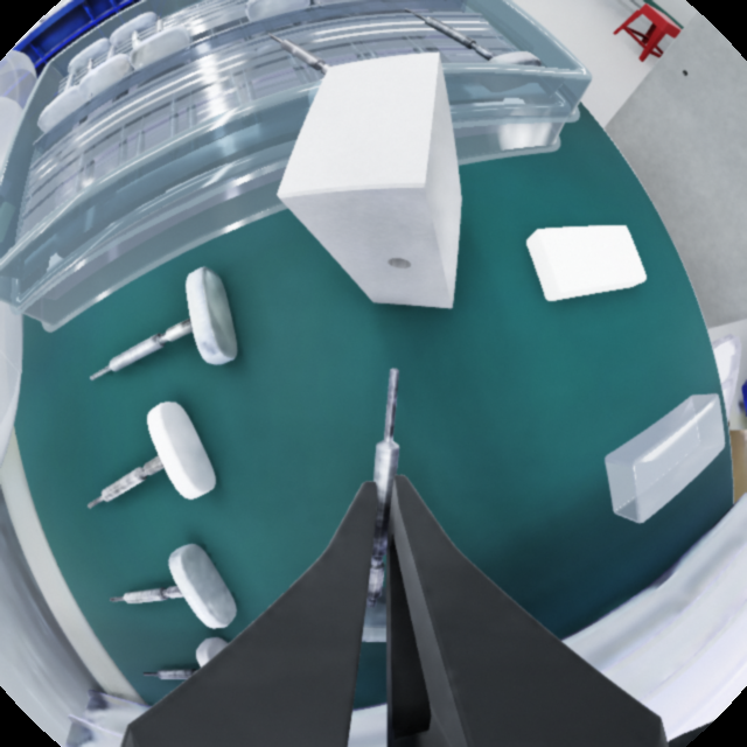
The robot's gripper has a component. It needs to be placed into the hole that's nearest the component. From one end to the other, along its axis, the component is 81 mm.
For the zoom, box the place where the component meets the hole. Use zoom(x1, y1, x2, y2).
zoom(200, 210, 590, 600)
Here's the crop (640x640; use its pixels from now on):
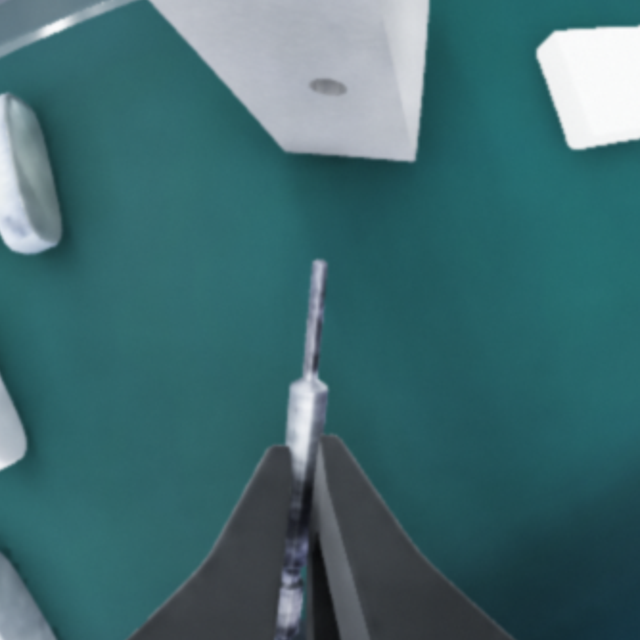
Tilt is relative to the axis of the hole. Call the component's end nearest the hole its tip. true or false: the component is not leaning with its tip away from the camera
true
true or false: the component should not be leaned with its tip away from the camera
false
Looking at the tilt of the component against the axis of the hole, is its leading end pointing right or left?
left
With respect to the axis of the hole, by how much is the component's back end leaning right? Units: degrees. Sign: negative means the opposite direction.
4
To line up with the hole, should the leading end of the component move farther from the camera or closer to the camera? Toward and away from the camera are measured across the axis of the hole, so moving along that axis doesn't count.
farther
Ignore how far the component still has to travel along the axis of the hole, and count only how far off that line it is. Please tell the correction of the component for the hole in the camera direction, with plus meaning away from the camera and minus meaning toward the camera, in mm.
+3.8 mm
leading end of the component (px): (320, 260)
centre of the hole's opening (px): (328, 87)
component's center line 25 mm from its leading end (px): (305, 423)
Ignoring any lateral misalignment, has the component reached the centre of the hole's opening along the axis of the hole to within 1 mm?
no
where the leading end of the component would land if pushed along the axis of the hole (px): (346, 80)
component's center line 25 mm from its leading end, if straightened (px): (293, 430)
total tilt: 11 deg
